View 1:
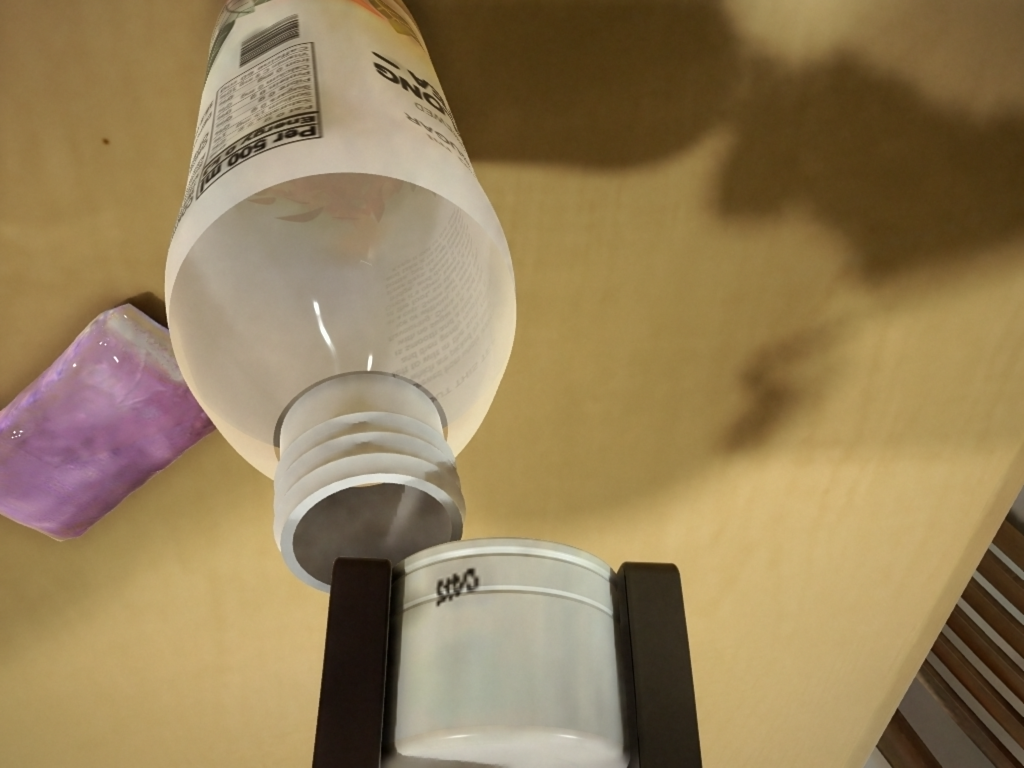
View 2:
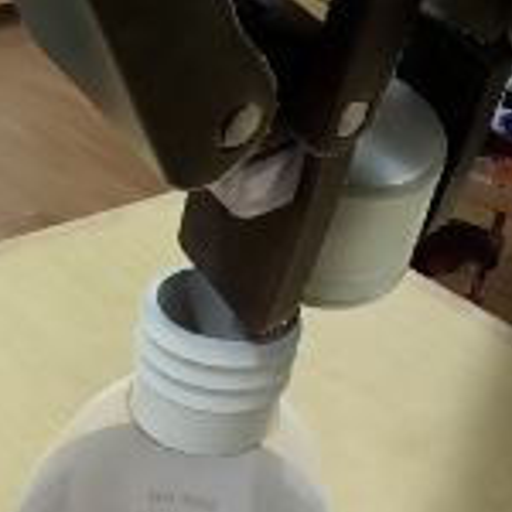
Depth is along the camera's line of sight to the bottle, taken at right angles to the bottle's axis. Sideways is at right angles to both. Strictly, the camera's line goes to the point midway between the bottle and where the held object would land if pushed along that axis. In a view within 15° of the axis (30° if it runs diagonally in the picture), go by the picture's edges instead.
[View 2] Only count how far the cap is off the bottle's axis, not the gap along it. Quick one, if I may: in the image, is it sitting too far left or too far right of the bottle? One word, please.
right

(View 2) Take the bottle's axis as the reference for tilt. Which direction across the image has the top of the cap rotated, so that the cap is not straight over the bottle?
Right

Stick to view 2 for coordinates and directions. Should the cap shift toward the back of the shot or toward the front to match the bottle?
Toward the front

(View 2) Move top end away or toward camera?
away
